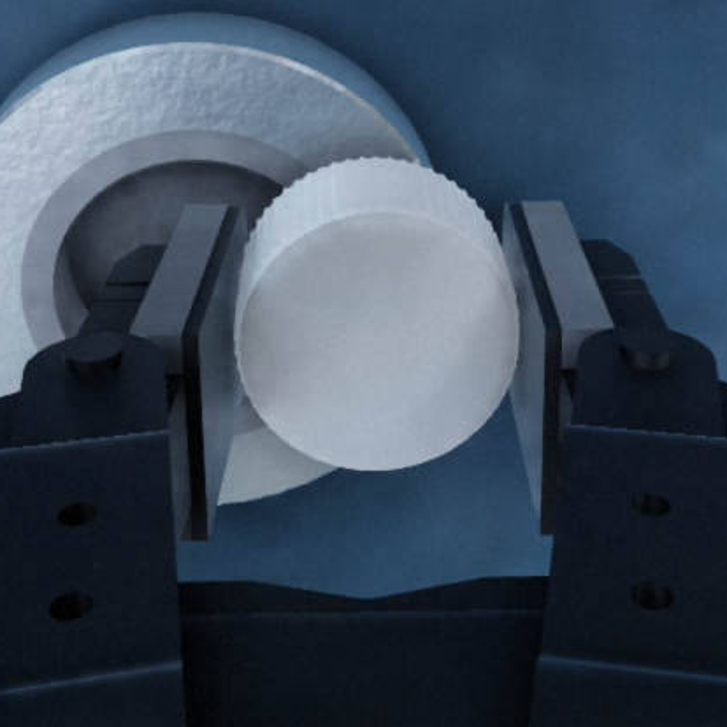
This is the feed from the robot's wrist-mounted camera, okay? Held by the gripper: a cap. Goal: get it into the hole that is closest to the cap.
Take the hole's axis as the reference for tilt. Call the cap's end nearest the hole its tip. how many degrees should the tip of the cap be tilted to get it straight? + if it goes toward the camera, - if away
+6°
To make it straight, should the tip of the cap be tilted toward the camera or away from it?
The tip should be tilted 6° toward the camera.
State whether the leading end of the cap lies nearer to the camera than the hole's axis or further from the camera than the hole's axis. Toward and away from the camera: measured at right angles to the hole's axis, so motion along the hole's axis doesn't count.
Nearer
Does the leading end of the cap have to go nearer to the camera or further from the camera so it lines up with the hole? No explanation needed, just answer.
Further
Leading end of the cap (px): [372, 283]
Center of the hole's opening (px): [197, 290]
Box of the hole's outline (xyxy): [52, 160, 338, 413]
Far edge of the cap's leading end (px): [366, 405]
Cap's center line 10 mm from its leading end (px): [376, 316]
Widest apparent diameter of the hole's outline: 286 px
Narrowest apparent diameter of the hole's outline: 252 px
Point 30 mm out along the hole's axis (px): [175, 428]
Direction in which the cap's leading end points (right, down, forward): [-0.07, -0.21, 0.97]
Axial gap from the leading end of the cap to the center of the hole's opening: 7 mm
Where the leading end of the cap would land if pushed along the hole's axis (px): [369, 256]
